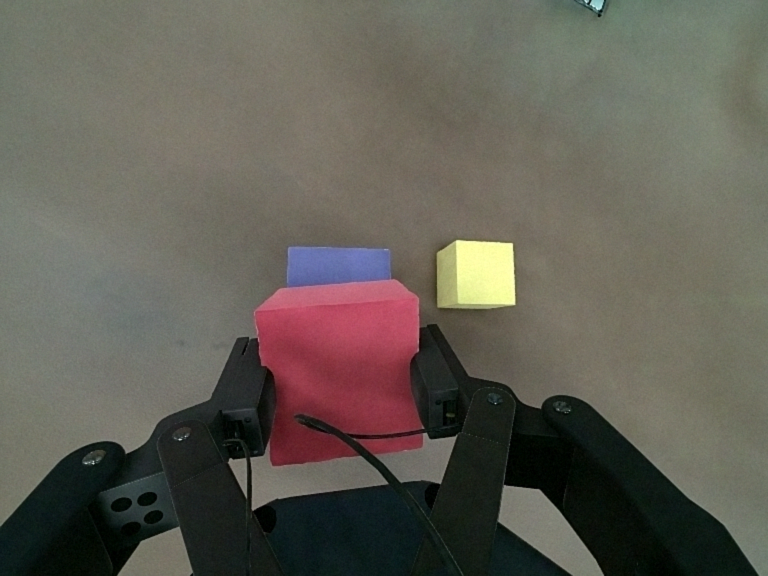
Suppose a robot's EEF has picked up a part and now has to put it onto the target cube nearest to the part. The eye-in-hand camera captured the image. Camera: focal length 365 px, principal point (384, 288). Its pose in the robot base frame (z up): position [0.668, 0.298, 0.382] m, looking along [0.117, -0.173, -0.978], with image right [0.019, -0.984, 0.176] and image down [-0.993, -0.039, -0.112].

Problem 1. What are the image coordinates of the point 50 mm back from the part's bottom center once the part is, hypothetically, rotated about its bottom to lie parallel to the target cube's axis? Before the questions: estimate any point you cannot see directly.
(350, 340)
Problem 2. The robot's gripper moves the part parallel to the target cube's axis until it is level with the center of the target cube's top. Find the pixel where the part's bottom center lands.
(341, 337)
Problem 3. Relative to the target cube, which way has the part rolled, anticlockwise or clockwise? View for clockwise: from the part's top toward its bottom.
anticlockwise
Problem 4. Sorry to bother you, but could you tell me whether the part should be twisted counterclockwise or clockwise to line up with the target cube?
Clockwise
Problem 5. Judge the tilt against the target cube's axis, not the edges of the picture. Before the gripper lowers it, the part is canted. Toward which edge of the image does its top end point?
Left
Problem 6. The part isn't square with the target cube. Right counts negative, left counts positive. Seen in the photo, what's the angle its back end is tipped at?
2.6°
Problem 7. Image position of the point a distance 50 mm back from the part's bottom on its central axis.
(344, 375)
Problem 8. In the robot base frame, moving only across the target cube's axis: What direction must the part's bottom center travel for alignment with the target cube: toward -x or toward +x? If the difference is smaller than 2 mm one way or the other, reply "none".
+x
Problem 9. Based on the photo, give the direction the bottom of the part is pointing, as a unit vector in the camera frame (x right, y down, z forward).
[-0.12, -0.16, 0.98]
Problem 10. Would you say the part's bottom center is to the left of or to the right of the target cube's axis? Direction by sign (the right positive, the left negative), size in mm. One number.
+1
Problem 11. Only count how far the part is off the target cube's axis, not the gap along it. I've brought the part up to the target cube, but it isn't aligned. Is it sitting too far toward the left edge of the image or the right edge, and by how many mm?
The right edge, 1 mm
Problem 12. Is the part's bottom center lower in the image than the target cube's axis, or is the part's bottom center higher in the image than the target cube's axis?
lower
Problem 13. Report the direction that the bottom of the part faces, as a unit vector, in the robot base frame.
[0.28, -0.04, -0.96]
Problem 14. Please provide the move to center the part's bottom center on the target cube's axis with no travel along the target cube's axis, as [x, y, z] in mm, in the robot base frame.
[21.5, 1.7, 0.0]
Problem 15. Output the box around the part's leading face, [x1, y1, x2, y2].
[279, 279, 400, 395]
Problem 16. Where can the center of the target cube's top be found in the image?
(339, 299)
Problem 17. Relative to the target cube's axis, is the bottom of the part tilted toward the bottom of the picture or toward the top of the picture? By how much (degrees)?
up, 16.0°
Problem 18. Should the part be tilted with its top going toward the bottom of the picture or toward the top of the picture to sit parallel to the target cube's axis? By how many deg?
up, 16.0°
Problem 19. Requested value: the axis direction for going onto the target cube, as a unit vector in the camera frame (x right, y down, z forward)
[-0.18, 0.11, 0.98]
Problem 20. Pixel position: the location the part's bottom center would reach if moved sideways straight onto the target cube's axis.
(340, 297)
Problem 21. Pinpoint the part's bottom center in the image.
(342, 337)
